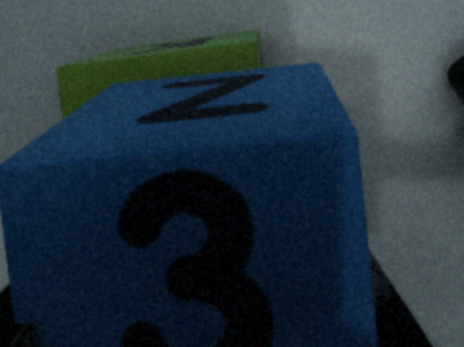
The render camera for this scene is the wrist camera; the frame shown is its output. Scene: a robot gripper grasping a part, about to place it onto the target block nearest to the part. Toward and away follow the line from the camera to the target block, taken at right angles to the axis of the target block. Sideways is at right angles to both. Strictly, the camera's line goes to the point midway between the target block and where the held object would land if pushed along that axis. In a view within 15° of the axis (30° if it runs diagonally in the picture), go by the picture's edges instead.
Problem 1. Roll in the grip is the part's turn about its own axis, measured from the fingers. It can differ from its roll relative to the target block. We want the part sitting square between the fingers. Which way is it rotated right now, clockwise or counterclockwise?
Right now it's rotated counterclockwise, by 9°.
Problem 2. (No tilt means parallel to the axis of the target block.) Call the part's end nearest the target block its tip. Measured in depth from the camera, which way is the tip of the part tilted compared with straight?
Toward the camera
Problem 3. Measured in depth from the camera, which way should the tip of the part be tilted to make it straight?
Away from the camera
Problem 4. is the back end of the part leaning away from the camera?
yes
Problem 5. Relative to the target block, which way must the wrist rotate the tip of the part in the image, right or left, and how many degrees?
Right, 2 degrees
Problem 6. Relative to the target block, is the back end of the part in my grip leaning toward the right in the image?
Yes
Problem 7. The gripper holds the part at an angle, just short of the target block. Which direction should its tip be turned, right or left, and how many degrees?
Right, 2 degrees
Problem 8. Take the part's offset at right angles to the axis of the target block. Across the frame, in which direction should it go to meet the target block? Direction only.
left
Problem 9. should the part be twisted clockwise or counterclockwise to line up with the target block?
counterclockwise
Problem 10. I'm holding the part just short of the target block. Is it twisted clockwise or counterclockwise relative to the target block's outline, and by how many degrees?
Clockwise, 2 degrees.
